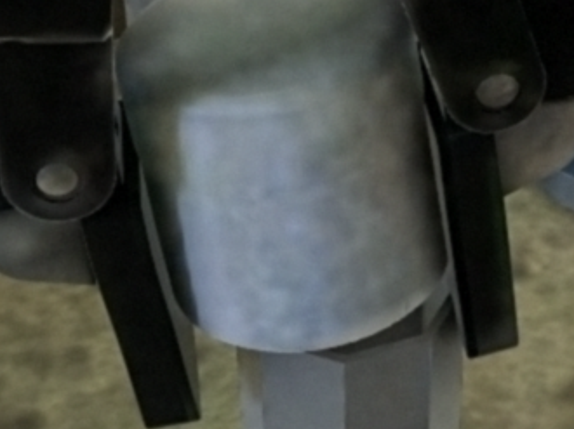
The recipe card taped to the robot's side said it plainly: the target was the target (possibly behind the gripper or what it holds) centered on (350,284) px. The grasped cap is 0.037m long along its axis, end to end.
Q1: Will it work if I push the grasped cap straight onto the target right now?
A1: Not yet. Swing the grasped cap's tail end 7° right, pivoting on its leading end. Move the grasped cap 5 mm right and 2 mm away from the camera. Then push it straight on.
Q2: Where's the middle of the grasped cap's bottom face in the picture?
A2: (314,269)
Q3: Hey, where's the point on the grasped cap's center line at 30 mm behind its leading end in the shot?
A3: (276,70)
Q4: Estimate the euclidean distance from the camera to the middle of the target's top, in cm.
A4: 21.1 cm
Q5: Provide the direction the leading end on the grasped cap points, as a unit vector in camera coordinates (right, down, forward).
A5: [0.07, 0.84, 0.54]
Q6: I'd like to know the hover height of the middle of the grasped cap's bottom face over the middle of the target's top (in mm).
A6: 5 mm
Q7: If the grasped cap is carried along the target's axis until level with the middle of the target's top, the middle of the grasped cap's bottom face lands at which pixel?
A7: (314,296)
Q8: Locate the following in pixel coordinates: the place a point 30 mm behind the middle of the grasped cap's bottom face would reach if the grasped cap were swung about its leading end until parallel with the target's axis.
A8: (309,70)
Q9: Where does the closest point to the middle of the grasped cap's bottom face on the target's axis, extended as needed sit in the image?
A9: (350,257)
